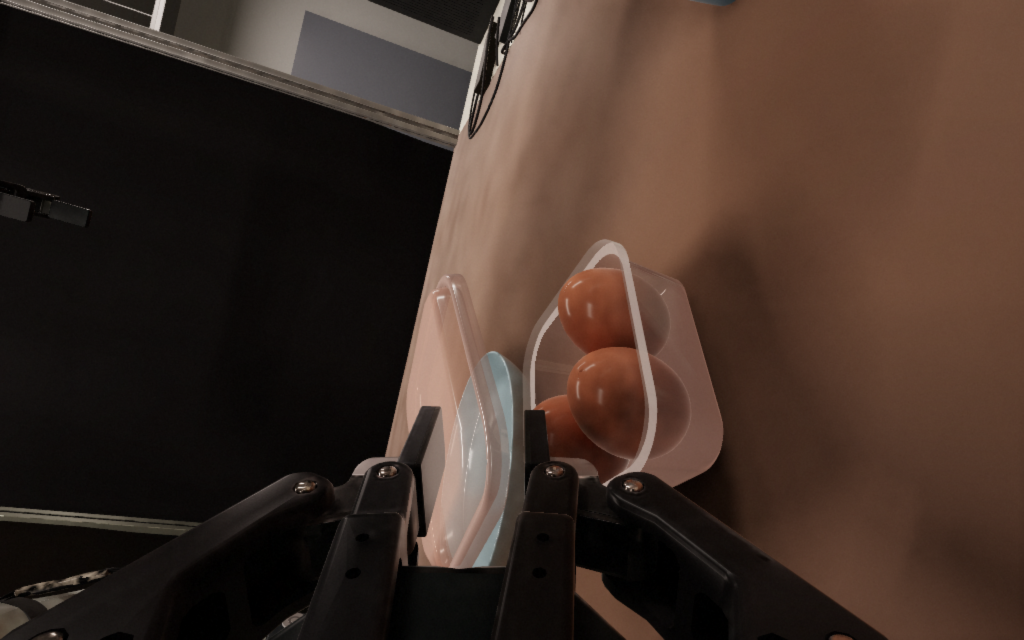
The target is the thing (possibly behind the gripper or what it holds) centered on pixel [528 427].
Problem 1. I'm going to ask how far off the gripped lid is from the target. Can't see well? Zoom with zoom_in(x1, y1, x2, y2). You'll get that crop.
zoom_in(240, 180, 700, 640)
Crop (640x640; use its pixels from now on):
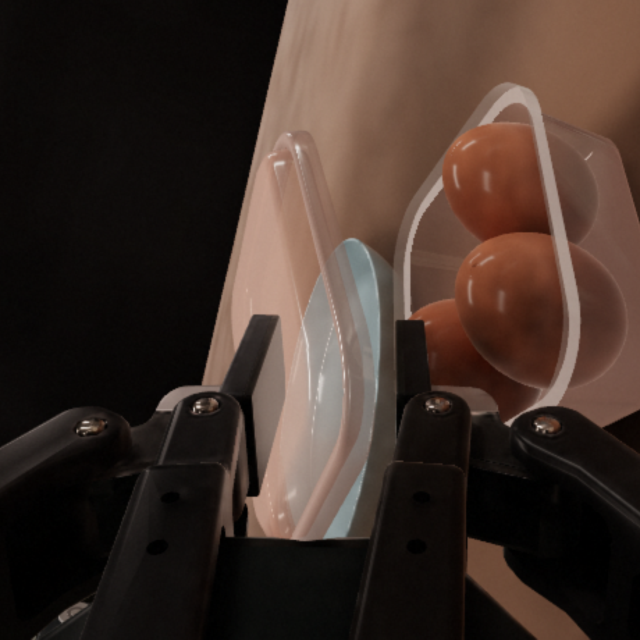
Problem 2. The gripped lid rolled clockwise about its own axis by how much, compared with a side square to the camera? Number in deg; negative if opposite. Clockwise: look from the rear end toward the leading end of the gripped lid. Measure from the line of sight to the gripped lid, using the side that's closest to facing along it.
-33
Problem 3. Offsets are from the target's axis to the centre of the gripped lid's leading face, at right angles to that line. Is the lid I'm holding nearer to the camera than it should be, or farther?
It's farther than it should be.
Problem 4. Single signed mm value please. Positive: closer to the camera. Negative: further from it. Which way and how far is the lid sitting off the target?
-3.9
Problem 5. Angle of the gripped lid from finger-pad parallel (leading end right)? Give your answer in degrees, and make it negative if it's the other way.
68
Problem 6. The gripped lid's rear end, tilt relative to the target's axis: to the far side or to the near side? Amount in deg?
Near side, 3°
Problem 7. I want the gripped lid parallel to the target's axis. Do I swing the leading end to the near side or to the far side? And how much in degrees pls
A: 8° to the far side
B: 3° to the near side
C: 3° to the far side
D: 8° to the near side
B
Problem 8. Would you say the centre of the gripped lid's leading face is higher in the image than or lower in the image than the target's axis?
Lower
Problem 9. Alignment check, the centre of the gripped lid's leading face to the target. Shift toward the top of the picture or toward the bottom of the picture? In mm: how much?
Up, 3.1 mm
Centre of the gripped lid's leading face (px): (300,338)
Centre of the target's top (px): (401,343)
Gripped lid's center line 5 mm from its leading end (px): (284,339)
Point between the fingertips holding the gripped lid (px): (339,358)
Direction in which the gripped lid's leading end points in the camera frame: [0.93, 0.02, 0.36]
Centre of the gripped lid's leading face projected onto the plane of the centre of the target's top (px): (395,353)
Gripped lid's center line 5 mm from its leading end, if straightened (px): (284,335)
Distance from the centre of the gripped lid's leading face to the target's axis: 5.0 mm
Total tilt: 12°
